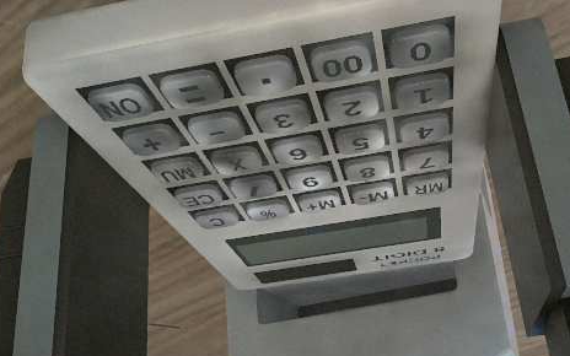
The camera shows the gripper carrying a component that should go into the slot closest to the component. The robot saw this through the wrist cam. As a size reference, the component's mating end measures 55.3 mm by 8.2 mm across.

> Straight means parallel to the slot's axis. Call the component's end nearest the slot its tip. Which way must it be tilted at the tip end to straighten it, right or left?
right

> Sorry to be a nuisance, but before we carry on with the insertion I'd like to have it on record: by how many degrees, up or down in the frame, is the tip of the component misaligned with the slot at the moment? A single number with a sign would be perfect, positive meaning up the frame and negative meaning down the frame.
-4.2°

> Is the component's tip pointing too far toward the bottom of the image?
Yes

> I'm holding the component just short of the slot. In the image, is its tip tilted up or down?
Down

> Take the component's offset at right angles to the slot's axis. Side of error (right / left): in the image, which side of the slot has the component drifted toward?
Right

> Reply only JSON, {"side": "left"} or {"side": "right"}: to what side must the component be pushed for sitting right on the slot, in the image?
{"side": "left"}

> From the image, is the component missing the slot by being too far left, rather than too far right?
No
